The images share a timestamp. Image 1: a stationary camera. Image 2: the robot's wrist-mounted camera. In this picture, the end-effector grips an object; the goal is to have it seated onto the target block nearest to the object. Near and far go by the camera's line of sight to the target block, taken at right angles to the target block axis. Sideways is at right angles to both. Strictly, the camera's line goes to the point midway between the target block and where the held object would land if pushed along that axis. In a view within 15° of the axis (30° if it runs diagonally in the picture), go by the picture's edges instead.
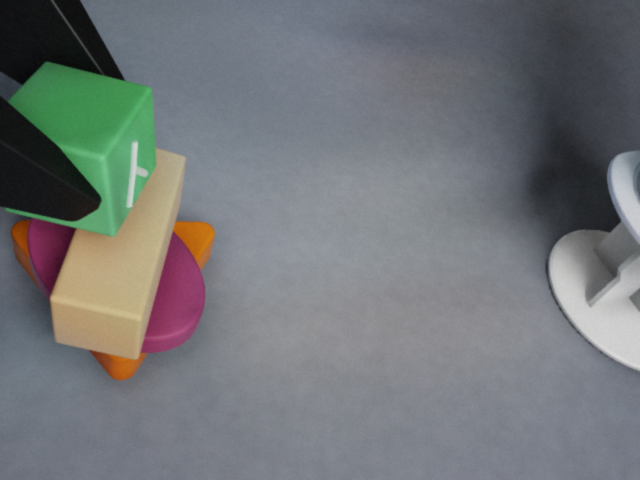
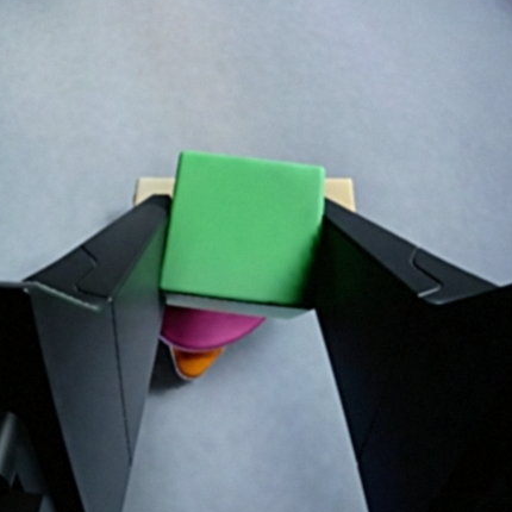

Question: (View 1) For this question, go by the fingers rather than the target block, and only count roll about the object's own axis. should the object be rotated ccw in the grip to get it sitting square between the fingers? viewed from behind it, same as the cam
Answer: yes
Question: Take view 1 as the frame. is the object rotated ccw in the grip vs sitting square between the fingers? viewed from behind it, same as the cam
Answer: no
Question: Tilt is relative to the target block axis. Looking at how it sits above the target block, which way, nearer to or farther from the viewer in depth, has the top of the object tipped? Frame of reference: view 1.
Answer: Away from the viewer
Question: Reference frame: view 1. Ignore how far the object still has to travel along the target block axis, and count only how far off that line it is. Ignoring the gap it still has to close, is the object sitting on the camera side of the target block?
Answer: No
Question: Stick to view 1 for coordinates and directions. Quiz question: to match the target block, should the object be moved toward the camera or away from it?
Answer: Toward it
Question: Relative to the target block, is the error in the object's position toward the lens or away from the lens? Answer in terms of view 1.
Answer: Away from the lens
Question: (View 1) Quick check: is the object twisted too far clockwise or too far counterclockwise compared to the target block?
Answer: clockwise
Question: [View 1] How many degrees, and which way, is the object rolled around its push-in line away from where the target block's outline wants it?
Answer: 9° clockwise.
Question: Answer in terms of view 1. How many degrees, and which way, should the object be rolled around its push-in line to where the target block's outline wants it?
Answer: 9° counterclockwise.
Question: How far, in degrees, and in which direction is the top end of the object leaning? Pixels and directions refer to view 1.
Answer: 6° to the left
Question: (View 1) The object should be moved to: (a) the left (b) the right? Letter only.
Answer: b
